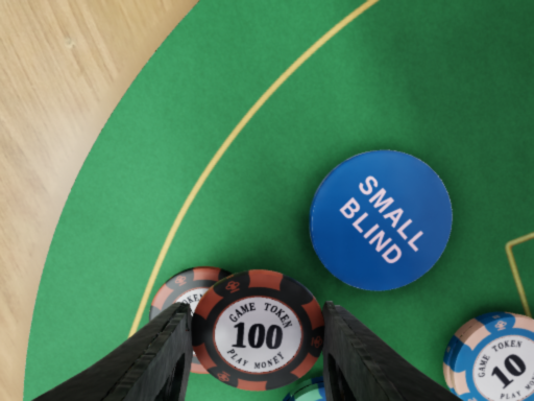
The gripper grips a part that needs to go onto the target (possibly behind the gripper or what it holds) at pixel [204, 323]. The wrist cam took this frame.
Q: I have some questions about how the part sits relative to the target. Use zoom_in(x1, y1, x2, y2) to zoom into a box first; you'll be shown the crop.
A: zoom_in(40, 71, 370, 401)
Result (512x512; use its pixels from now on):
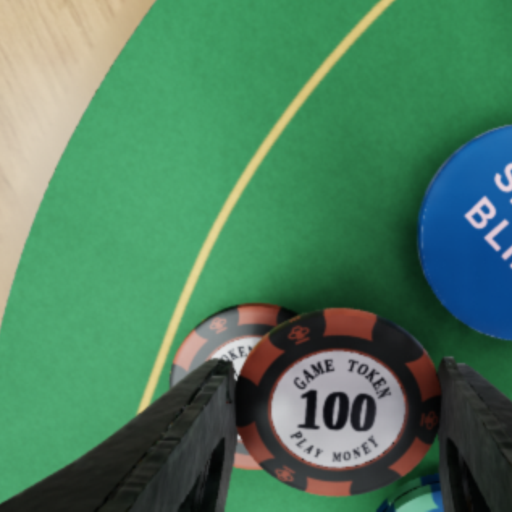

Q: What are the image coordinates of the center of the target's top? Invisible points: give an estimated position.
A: x=255, y=391

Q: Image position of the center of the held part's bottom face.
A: x=338, y=400

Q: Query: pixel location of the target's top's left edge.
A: x=167, y=375

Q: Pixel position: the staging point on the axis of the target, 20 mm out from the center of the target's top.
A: x=234, y=448

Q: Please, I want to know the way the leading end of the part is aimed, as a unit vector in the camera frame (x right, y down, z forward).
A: [-0.01, -0.24, 0.97]

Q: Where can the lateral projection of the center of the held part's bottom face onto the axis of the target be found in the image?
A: x=240, y=432

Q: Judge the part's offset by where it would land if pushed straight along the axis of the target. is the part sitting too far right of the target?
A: yes

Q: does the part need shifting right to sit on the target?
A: no

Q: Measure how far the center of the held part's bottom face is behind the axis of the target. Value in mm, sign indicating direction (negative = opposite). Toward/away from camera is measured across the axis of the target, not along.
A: -10.2

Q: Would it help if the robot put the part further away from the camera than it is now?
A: Yes

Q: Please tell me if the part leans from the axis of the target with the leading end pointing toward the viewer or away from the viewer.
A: toward

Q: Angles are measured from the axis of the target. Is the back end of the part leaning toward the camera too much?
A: No
